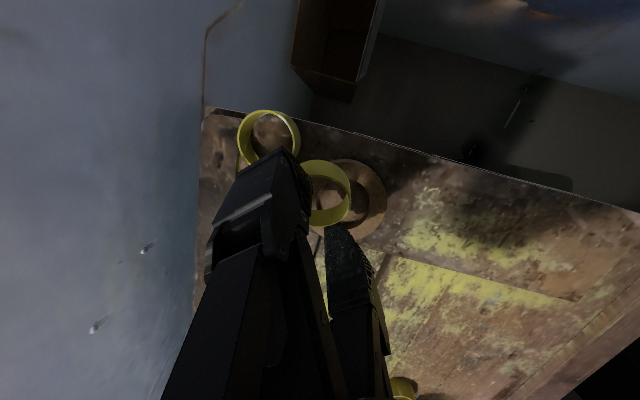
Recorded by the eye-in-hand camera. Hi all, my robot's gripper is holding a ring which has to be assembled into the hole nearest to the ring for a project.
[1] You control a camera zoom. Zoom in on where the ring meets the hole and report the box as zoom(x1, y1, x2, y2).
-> zoom(200, 80, 410, 290)
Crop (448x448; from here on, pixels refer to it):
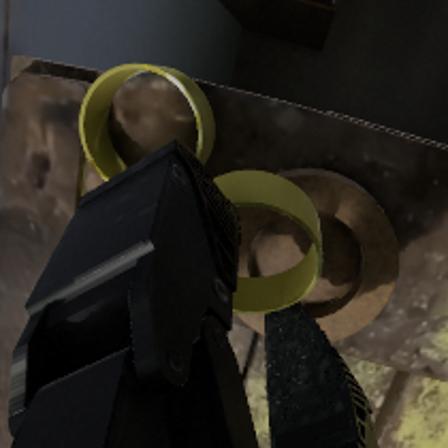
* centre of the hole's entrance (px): [305, 267]
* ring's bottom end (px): [252, 230]
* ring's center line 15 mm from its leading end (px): [250, 255]
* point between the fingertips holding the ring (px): [250, 232]
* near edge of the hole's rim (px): [314, 209]
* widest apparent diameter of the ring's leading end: 134 px
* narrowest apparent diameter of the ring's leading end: 109 px
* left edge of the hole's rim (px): [246, 259]
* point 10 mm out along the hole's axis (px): [305, 276]
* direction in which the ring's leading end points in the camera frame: [0.05, -0.64, 0.77]
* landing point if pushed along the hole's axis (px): [258, 214]
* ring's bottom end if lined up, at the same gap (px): [305, 288]
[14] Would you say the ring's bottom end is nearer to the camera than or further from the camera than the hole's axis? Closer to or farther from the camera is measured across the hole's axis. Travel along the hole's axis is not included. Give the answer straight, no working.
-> nearer
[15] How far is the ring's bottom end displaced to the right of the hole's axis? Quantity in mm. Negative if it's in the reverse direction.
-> -23.4
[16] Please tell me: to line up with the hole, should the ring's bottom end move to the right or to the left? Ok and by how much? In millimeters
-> 23.4 mm right
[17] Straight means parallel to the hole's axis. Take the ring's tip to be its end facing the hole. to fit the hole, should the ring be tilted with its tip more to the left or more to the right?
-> right
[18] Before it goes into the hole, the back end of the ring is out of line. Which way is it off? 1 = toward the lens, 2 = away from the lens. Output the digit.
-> 2
